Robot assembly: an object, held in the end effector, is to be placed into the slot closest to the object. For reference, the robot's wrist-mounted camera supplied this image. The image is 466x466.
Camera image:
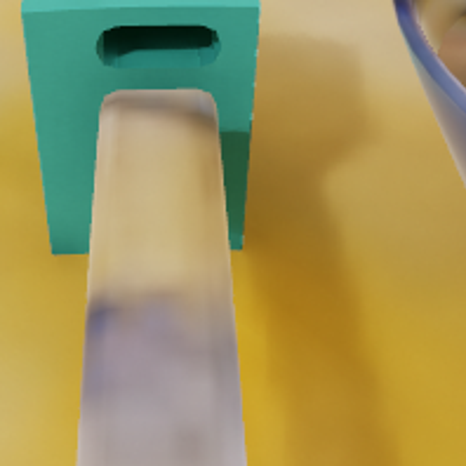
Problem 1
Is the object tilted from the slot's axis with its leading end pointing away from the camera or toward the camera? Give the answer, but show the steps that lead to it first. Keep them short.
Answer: If it were straight, the object would be seen about 36° from end-on
It's seen about 28° from end-on
Its back end leans 36 - 28 = 8° toward the camera, so its leading end points away from the camera
=> away
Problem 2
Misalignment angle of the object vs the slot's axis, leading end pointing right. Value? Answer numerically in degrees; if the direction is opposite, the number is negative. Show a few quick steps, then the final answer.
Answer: Leading end at [158, 107]
50 mm back along its center line: [159, 285]
If it were straight, that would be at [164, 325]
The difference has a component of 3.6 px left
At about 7.89 px/mm, that's 3.6 / 7.89 = 0.5 mm
Its back end leans asin(0.5 / 50) = 1° that way, so its leading end points right
=> +1
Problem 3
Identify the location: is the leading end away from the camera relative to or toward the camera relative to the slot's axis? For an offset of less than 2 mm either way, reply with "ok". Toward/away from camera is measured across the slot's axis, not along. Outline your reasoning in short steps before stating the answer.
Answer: Leading end at [158, 107], slot at [158, 46]
Gap along the axis ≈ 14.6 mm
Pushed straight in, it lands at [157, 59]
Its miss has a component of 12.8 px away from the camera
Scale that way ≈ 4.62 px/mm
Offset = 12.8 / 4.62 = 2.8 mm
=> away
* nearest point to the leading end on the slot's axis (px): [159, 93]
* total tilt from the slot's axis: 8°
